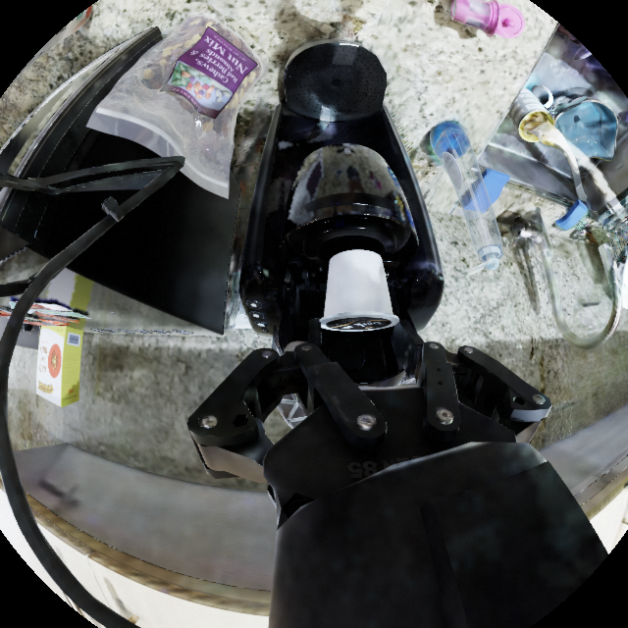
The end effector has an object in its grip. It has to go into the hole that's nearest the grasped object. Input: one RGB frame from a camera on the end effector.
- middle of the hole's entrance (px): x=350, y=252
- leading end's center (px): x=355, y=261
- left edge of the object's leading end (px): x=329, y=263
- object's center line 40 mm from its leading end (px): x=358, y=319
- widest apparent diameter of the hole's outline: 68 px
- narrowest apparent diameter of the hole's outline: 30 px
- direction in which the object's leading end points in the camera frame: [0.00, -0.97, 0.23]
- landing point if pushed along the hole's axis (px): x=355, y=253
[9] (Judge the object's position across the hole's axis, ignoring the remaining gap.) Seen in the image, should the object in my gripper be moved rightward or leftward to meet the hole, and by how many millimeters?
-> Leftward, 3.4 mm
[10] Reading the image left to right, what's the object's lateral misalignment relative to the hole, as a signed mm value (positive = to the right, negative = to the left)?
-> +3.4 mm
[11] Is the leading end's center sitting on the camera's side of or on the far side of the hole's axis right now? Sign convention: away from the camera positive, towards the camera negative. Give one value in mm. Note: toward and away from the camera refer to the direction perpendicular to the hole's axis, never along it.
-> 2.0
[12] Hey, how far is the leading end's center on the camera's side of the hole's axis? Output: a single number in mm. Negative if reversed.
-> -2.0
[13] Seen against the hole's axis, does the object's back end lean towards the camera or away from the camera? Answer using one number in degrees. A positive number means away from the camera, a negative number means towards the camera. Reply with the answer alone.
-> 0
